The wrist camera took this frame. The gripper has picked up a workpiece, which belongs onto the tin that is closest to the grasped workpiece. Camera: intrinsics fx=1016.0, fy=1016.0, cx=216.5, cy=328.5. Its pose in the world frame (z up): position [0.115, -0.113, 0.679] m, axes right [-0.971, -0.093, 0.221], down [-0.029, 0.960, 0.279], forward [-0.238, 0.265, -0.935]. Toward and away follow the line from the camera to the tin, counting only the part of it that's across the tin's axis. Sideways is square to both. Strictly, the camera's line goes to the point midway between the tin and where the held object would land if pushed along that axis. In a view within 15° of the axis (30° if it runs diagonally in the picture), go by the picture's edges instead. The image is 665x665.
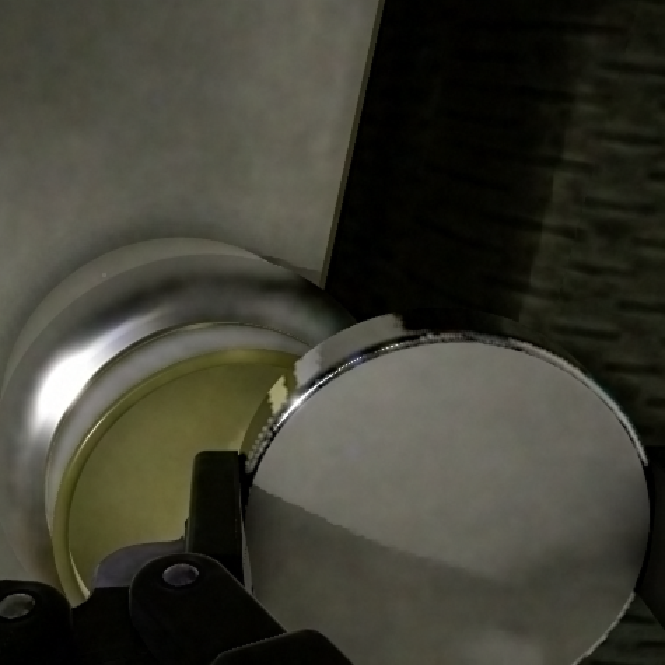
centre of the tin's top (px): (236, 524)
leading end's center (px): (428, 495)
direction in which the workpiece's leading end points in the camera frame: [0.02, -0.27, 0.96]
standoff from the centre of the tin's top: 9.5 mm
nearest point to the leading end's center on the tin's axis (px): (251, 551)
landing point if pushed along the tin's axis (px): (405, 471)
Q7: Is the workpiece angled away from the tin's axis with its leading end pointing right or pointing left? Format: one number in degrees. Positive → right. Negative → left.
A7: 10.9
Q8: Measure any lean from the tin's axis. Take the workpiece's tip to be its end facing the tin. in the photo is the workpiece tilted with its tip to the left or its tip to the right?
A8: right
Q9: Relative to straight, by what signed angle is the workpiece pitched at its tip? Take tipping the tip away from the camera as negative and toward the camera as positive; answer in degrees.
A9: -8.4°
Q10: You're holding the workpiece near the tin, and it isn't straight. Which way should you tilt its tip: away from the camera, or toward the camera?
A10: toward
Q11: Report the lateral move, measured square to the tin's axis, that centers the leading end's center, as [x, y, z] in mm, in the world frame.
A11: [29.1, 9.3, 0.0]
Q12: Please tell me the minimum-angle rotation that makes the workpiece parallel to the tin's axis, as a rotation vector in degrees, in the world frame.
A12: [1, -14, 0]
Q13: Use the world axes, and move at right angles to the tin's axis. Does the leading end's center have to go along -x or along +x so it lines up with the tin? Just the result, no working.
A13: +x
